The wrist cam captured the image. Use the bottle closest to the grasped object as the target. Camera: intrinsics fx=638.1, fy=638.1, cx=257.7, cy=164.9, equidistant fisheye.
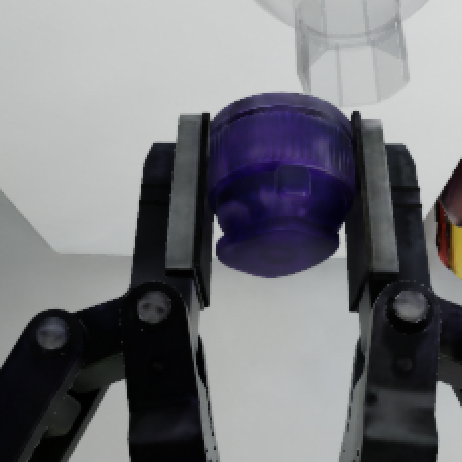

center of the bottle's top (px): (354, 77)
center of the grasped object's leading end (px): (280, 136)
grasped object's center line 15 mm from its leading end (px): (280, 196)
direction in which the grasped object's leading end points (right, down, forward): [0.01, -0.85, 0.53]
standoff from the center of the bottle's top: 14.0 mm
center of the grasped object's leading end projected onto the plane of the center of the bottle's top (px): (279, 83)

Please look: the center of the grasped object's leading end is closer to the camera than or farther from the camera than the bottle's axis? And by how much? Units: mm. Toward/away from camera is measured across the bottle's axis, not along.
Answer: 1.0 mm farther

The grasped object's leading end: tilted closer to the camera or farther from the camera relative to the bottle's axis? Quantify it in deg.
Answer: 6 deg farther

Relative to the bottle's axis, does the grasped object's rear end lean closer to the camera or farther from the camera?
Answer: closer
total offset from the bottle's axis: 17.2 mm
